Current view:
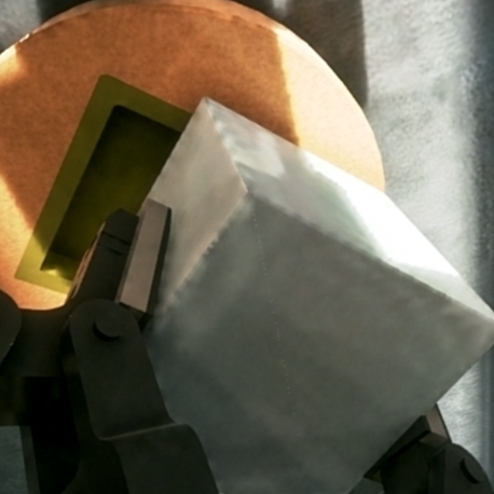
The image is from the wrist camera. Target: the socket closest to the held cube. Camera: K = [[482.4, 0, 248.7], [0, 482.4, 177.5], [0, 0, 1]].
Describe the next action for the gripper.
Tilt the held cube's tail end 6° farther from the camera, pivoting on its leading end. Shift the held cube 25.3 mm left and 7.9 mm farther from the camera. Then slide it straight in.
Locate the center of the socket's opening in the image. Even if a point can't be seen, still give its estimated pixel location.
(172, 231)
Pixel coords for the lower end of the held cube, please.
(244, 231)
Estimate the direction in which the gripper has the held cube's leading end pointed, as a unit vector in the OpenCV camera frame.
[-0.10, -0.40, 0.91]
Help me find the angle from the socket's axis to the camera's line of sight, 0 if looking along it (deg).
35°
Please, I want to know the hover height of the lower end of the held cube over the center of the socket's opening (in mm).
13.4 mm
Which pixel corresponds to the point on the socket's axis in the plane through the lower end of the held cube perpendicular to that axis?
(170, 254)
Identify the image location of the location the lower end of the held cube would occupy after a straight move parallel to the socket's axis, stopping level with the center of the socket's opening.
(241, 210)
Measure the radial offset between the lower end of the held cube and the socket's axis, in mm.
26.5 mm
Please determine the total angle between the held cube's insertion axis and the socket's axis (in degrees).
6°
